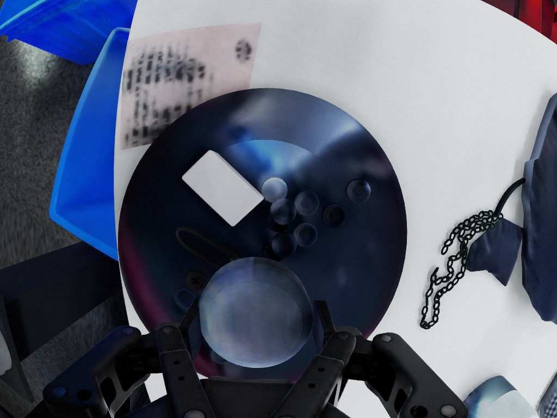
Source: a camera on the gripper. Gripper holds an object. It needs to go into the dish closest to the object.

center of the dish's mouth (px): (256, 260)
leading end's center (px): (255, 307)
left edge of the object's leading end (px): (204, 293)
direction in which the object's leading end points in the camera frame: [-0.02, -0.07, 1.00]
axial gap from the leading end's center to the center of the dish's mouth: 0.0398 m
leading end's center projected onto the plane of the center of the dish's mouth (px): (260, 283)

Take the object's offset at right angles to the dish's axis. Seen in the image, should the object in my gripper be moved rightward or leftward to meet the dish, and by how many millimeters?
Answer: Leftward, 7.1 mm

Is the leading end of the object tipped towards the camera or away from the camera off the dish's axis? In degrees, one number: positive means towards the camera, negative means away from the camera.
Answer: -1.9

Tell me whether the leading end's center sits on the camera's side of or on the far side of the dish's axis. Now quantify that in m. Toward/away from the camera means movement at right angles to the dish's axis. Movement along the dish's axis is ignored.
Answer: far side, 0.0173 m

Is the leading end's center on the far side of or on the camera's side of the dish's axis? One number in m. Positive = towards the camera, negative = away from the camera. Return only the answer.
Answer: -0.0173

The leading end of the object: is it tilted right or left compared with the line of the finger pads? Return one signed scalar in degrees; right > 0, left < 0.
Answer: -0.6

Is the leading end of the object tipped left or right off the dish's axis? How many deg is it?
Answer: left, 1.3 deg
